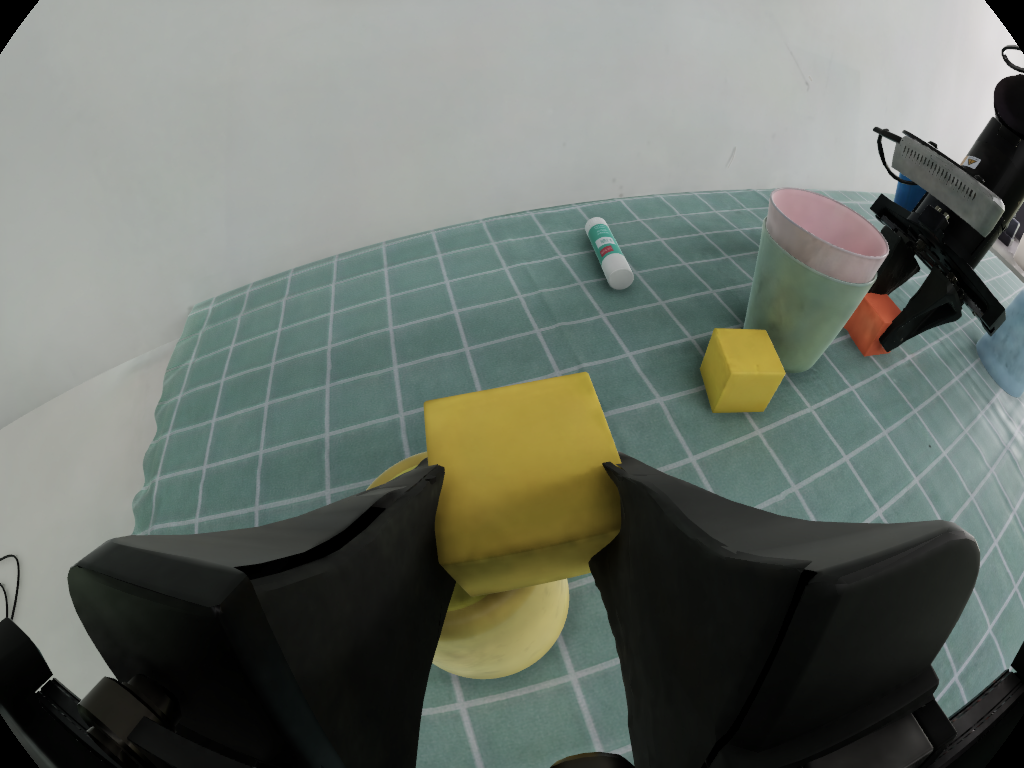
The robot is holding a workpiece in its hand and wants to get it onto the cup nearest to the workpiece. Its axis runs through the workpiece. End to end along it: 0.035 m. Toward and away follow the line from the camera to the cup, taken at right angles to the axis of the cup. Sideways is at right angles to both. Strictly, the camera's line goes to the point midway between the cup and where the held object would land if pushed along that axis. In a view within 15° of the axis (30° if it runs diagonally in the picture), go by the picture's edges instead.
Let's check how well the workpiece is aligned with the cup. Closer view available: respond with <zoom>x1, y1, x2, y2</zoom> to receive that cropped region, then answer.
<zoom>180, 228, 720, 768</zoom>
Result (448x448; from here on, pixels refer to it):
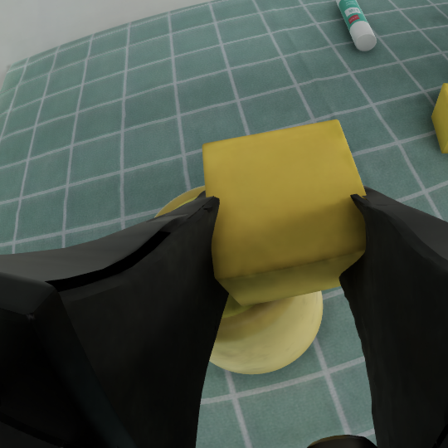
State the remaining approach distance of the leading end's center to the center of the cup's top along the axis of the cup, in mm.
4 mm
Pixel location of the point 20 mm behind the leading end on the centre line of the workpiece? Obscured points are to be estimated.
(286, 217)
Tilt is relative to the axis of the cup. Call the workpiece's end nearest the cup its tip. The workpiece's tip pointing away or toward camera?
away
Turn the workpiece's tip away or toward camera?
toward
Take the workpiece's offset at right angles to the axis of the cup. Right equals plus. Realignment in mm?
-23 mm
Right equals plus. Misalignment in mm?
23 mm
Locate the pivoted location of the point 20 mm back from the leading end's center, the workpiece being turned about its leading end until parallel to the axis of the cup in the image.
(284, 214)
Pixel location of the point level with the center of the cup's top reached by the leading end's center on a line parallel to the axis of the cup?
(288, 247)
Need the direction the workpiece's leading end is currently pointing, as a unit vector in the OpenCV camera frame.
[0.06, 0.61, 0.79]
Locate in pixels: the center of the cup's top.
(214, 252)
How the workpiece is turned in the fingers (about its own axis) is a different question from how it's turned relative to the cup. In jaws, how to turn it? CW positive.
+11°
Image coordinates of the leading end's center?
(288, 242)
